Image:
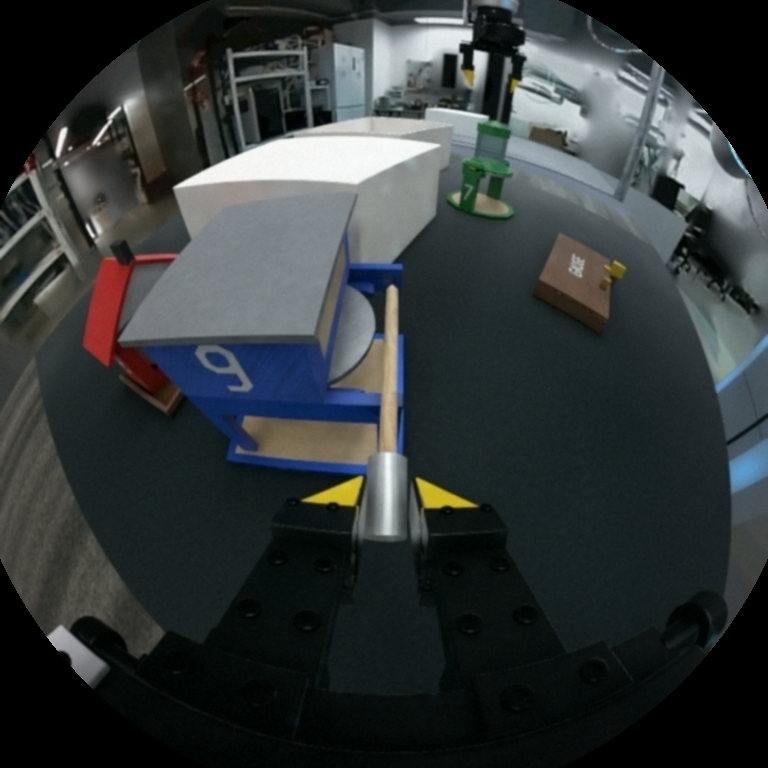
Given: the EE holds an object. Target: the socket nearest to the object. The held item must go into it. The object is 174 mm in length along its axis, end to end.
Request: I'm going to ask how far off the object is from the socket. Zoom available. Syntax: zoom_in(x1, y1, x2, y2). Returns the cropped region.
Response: zoom_in(340, 230, 440, 330)
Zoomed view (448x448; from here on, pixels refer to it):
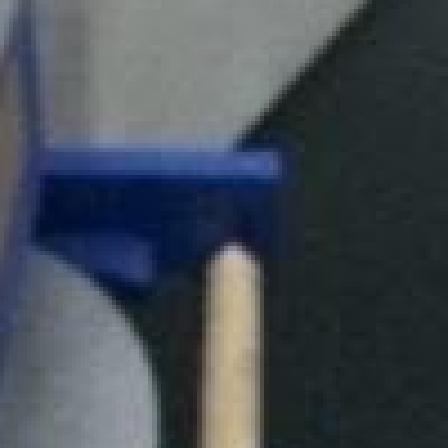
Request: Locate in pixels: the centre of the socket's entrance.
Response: [217, 225]
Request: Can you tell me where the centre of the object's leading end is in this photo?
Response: [234, 254]
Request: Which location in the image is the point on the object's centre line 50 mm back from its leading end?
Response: [229, 441]
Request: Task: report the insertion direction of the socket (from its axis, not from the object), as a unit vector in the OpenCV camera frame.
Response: [0.04, -0.85, 0.53]
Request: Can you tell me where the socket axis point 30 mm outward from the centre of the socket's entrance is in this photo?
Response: [211, 335]
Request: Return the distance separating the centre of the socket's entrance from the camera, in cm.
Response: 24.0 cm
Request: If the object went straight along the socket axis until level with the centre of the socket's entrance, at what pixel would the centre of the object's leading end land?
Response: [235, 206]
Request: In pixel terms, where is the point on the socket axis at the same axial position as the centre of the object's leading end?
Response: [214, 273]
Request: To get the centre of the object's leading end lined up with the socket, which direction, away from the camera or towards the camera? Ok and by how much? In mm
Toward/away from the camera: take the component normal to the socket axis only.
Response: away, 4.4 mm
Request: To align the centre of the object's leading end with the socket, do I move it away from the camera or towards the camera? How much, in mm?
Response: away, 4.4 mm
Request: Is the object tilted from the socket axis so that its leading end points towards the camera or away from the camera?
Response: away
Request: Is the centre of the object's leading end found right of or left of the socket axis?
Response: right
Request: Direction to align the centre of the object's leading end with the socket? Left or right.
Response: left
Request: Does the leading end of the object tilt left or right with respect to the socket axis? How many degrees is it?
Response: 0°
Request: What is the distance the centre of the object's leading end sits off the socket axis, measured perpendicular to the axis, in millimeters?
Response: 5.4 mm
